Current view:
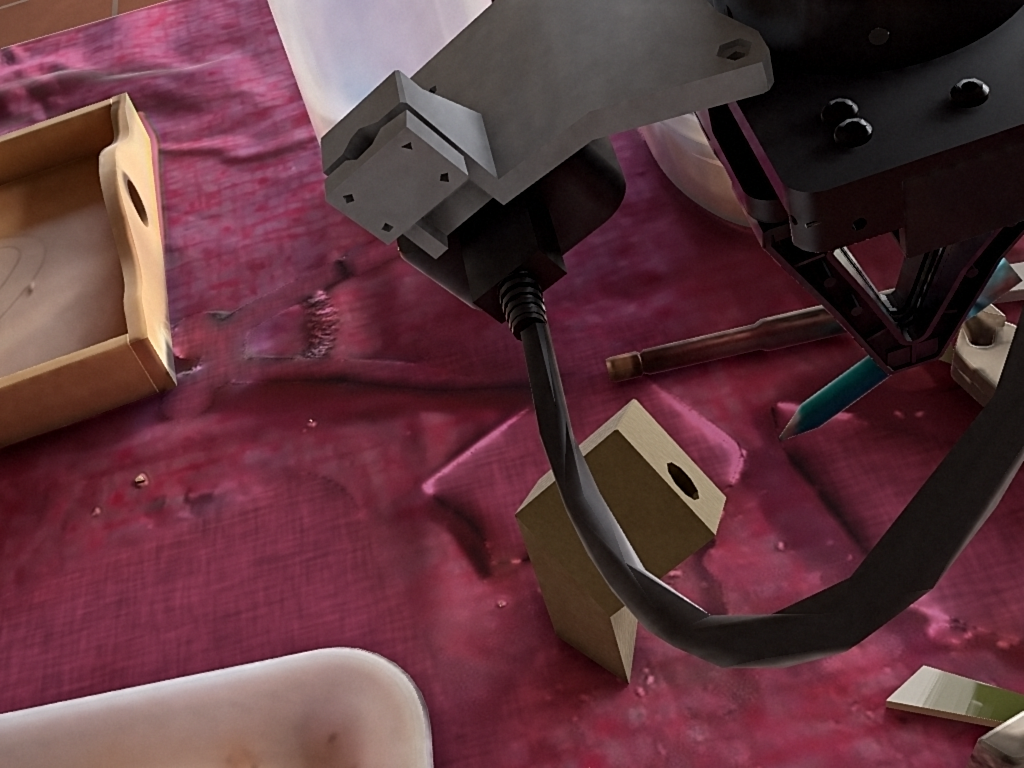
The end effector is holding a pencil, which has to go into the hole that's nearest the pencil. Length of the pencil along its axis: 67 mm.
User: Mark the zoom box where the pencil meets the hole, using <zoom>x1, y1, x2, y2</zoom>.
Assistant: <zoom>620, 340, 900, 620</zoom>
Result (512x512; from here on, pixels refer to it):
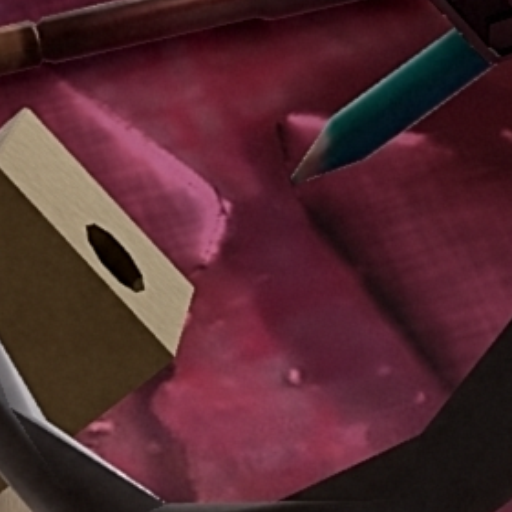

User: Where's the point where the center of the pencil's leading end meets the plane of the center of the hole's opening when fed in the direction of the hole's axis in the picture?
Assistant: (140, 301)

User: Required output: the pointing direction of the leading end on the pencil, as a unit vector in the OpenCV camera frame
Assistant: [-0.72, 0.59, 0.35]

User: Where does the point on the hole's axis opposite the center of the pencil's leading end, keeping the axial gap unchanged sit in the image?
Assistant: (265, 137)

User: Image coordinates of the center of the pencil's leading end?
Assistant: (293, 180)

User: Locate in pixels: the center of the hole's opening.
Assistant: (115, 257)

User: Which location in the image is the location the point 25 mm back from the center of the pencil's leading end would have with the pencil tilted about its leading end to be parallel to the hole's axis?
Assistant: (438, 66)

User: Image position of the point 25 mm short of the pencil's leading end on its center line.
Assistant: (444, 71)

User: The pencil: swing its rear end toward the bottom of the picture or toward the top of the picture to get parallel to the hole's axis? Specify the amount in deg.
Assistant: Up, 2.3°

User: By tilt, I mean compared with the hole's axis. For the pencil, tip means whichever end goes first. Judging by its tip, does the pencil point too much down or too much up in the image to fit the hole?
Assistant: up

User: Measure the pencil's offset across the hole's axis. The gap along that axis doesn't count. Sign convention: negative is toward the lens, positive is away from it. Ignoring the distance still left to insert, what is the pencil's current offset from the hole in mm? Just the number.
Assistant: -3

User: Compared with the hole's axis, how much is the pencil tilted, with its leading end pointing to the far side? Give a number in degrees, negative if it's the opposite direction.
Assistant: -2.2

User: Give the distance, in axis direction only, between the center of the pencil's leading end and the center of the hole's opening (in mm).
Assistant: 28 mm

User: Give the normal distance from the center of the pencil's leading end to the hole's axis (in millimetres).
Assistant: 8 mm
